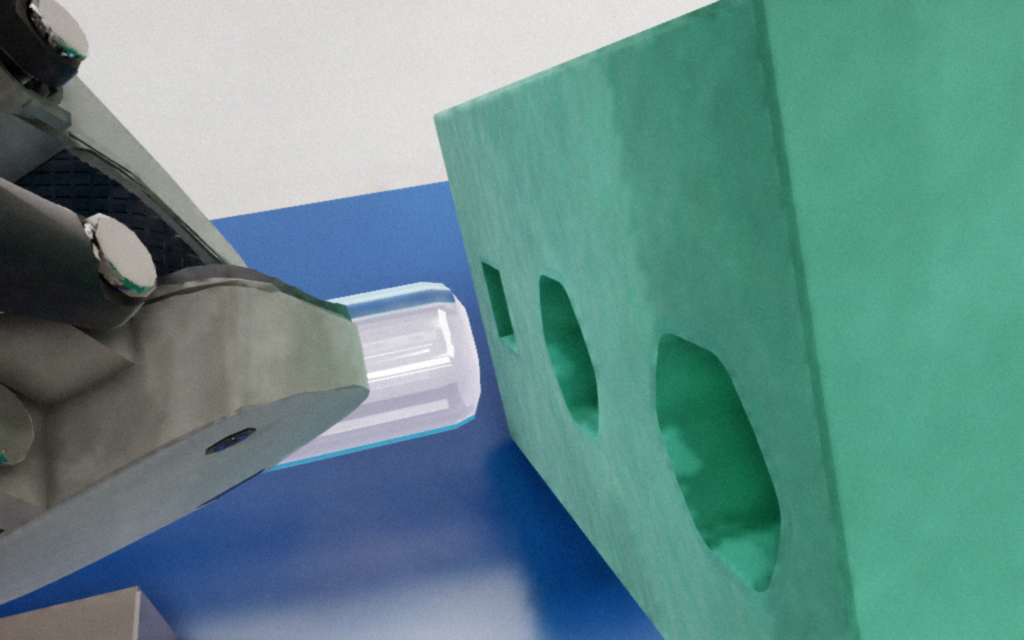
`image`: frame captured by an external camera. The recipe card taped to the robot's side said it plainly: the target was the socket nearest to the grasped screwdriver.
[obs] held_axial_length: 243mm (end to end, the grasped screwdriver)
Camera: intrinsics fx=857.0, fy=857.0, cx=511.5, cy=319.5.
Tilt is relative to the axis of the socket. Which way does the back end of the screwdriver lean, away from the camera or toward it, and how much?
Toward the camera, 2 degrees.
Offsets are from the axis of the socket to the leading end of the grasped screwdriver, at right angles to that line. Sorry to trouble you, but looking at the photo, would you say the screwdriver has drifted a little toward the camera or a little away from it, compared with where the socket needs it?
toward
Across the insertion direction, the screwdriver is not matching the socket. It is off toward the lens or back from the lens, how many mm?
Toward the lens, 10.7 mm.
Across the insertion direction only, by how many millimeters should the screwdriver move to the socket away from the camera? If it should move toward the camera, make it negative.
+10.7 mm
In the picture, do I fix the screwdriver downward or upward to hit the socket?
Fix it downward in the picture.
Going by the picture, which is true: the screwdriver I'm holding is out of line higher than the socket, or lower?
higher
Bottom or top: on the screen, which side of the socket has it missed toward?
top
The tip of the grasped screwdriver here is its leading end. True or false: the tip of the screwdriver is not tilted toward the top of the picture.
True
